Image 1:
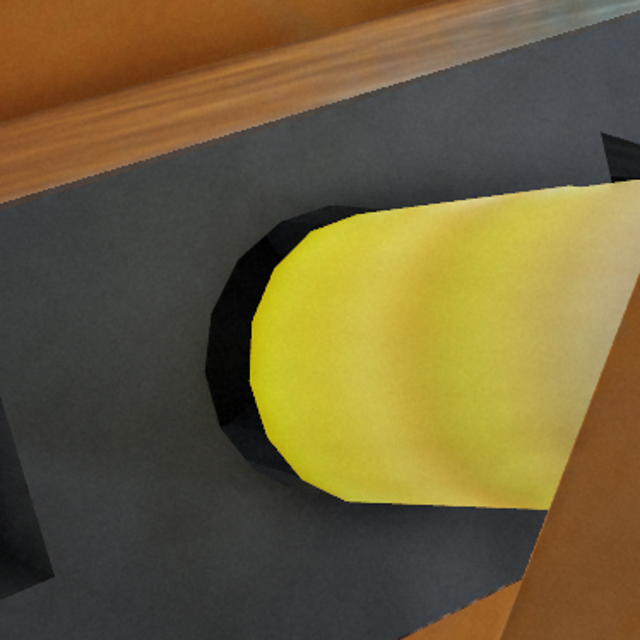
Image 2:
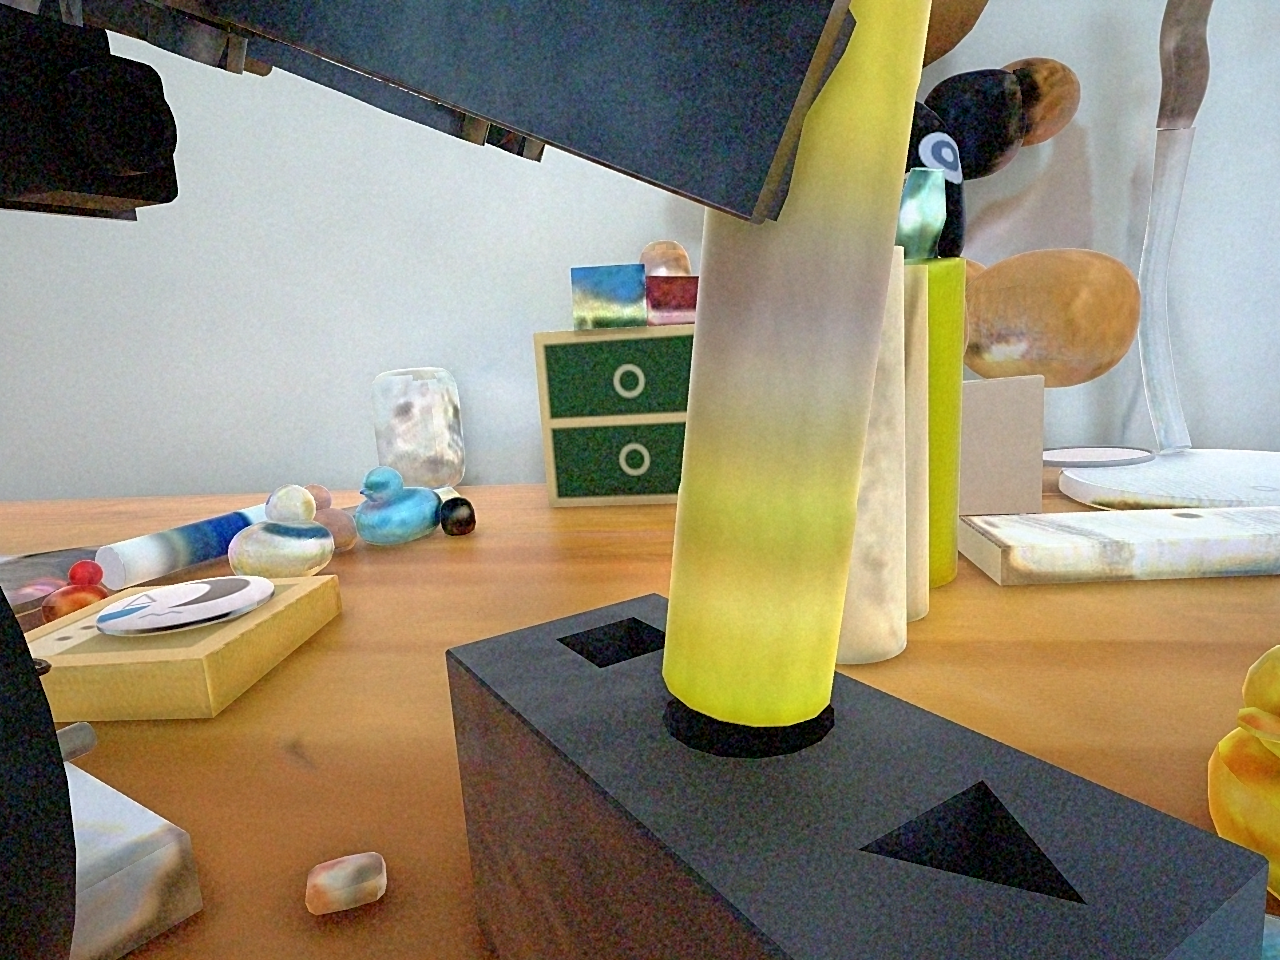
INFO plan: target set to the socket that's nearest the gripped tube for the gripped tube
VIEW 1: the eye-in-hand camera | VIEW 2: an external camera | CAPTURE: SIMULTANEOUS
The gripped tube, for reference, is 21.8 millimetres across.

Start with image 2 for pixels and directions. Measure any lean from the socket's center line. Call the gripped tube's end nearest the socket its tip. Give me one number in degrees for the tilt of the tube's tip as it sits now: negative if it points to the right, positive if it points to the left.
+9°
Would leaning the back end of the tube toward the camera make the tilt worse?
Yes
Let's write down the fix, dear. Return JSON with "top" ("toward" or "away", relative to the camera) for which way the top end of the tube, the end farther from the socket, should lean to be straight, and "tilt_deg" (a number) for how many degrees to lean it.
{"top": "away", "tilt_deg": 3}
